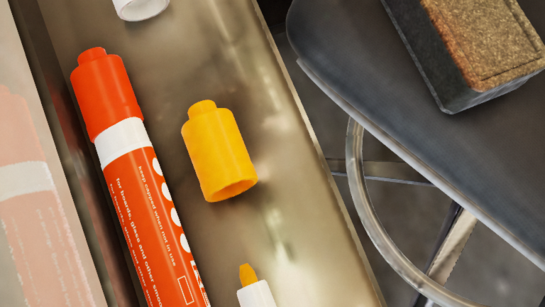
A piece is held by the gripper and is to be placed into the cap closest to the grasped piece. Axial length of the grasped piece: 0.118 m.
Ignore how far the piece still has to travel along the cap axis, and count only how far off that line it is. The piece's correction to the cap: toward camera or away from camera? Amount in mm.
Away from camera, 4 mm.
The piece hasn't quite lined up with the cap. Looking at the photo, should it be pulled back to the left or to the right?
It should be pulled back to the right.
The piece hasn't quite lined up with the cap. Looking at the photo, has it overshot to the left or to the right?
It has overshot to the left.
